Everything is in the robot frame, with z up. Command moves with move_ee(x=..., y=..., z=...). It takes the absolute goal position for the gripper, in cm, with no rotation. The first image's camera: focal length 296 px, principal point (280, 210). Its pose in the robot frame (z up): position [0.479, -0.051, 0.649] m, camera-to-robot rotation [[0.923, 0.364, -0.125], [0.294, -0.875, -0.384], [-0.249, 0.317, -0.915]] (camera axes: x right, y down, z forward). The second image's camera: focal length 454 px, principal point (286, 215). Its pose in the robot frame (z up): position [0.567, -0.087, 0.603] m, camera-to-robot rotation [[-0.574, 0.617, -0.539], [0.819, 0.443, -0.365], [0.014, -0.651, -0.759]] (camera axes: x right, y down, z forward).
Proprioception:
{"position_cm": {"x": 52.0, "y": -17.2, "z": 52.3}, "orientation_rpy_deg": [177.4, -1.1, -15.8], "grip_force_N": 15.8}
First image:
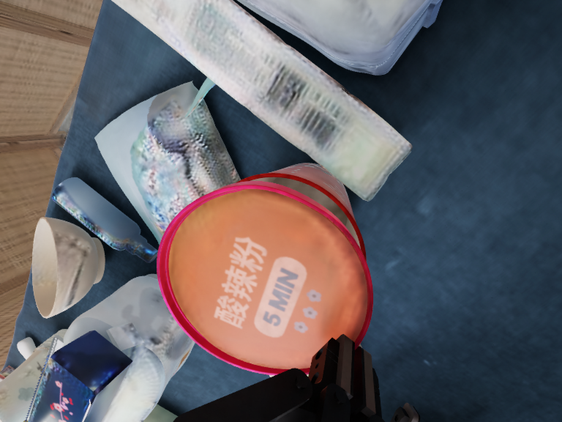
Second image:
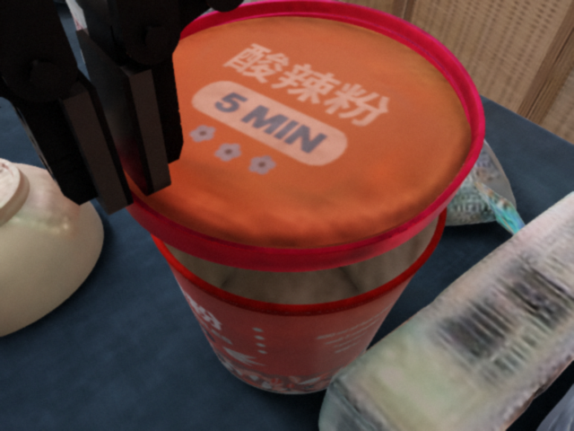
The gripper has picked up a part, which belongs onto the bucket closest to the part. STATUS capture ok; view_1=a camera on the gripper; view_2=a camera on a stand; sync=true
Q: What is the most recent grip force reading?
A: 15.8 N
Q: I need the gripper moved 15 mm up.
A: move_ee(x=52.0, y=-17.2, z=53.8)
